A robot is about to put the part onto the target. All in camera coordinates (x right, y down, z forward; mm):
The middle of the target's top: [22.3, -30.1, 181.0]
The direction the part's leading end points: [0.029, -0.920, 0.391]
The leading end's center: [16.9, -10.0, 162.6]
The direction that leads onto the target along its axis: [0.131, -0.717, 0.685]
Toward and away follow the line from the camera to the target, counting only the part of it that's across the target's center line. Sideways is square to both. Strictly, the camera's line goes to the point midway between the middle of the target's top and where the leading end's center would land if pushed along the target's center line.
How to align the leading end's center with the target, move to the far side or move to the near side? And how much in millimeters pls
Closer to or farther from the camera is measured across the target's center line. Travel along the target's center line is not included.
near side, 1 mm

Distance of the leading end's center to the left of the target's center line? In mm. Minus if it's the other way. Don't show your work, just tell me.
+2

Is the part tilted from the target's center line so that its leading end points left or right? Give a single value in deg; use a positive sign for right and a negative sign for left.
-5

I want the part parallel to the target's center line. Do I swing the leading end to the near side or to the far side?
far side
